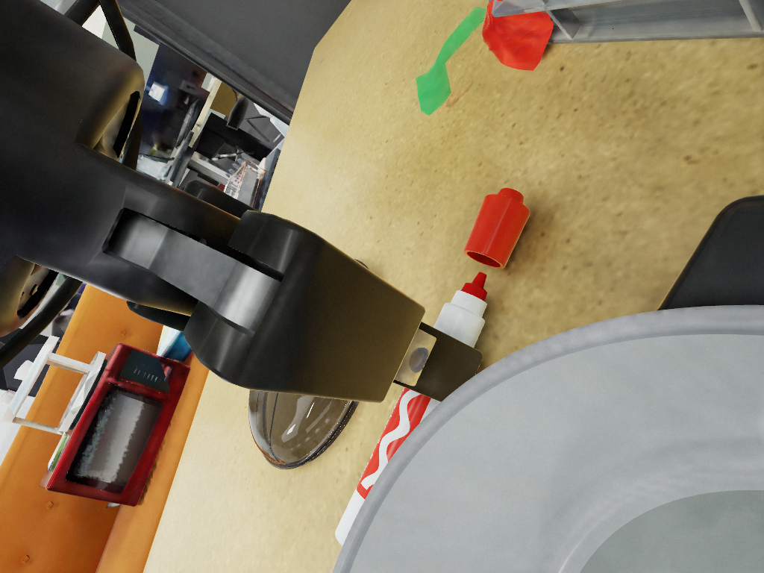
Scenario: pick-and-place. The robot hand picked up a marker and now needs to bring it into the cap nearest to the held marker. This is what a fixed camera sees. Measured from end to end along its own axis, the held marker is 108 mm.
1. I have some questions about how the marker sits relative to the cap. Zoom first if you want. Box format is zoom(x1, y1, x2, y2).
zoom(420, 230, 540, 350)
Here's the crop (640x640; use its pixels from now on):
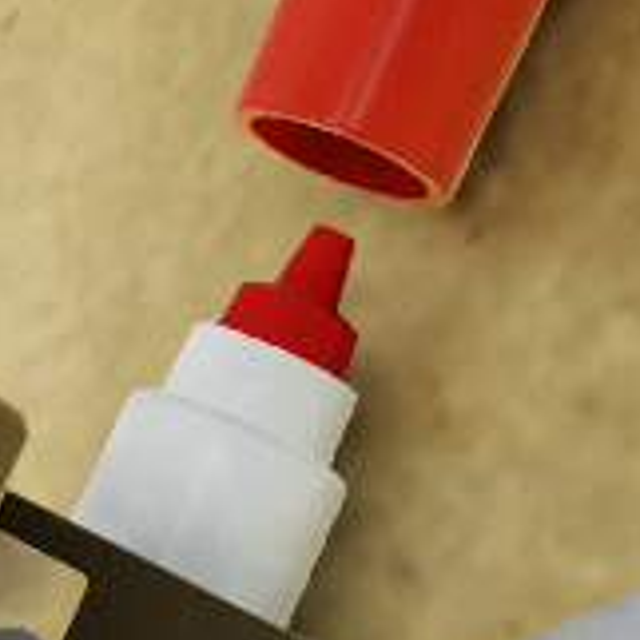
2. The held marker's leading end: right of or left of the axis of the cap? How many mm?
1.9 mm right
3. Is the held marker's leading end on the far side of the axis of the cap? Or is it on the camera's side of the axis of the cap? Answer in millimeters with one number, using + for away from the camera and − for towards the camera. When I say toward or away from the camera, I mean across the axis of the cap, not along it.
1.4
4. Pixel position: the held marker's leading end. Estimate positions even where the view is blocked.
(334, 234)
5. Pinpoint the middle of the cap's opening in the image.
(338, 158)
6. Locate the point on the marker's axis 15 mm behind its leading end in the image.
(246, 425)
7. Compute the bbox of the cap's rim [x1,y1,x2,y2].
[250, 116, 428, 199]
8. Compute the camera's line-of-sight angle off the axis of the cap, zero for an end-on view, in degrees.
77
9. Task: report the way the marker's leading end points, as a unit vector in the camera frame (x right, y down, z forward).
[0.43, -0.90, 0.08]
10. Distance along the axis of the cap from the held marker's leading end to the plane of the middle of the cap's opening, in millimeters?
4.8 mm
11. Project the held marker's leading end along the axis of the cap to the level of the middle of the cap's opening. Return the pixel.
(361, 172)
